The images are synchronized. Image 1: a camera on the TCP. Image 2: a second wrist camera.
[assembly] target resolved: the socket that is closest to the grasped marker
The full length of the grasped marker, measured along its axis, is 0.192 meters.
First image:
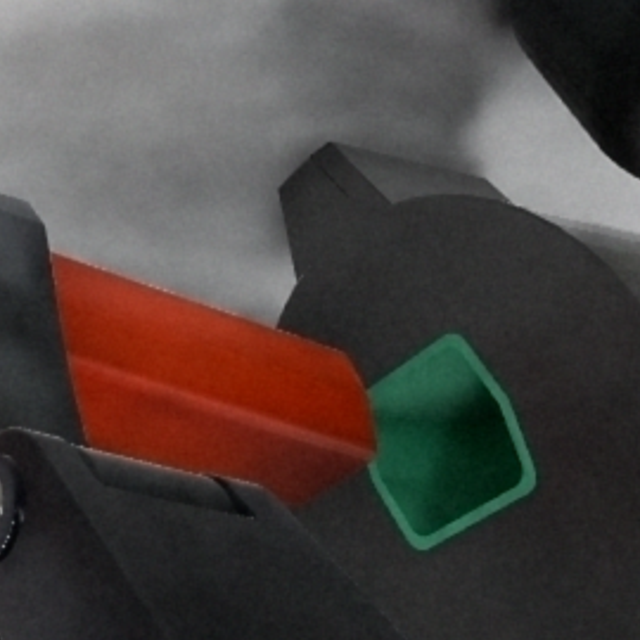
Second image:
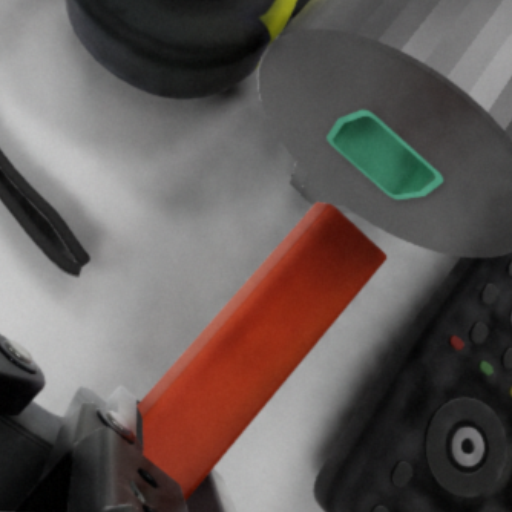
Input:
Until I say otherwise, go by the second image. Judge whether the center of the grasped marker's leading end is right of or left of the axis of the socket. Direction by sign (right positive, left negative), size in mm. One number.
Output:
3.8
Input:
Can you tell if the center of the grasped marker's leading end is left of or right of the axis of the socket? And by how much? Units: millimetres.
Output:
right, 3.8 mm
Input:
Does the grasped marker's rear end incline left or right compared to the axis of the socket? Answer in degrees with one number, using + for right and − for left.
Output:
-4
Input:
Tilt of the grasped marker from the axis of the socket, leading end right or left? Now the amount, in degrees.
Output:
right, 4°
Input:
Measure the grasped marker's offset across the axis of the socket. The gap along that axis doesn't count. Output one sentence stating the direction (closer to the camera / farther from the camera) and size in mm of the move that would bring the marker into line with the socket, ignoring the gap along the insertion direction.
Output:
Move it 4.1 mm closer to the camera.
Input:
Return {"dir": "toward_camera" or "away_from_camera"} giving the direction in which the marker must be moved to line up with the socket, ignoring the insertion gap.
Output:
{"dir": "toward_camera"}
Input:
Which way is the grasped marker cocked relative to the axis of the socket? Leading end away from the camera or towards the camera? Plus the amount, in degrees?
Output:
towards, 9°
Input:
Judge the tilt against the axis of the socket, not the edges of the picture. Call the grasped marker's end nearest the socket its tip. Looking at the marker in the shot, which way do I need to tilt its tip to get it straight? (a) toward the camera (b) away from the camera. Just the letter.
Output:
b
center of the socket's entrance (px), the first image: (436,440)
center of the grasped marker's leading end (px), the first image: (320,428)
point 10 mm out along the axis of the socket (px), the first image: (390,437)
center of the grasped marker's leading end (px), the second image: (348,230)
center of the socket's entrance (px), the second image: (381,158)
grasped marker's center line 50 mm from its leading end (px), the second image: (199,405)
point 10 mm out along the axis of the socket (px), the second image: (358,189)
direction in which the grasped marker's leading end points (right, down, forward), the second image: [0.66, -0.73, 0.20]
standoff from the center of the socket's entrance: 18.0 mm
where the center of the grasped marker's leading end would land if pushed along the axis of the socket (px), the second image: (389,174)
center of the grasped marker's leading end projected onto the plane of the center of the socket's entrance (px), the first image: (404,435)
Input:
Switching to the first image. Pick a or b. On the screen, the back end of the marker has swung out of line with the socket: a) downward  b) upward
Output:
b
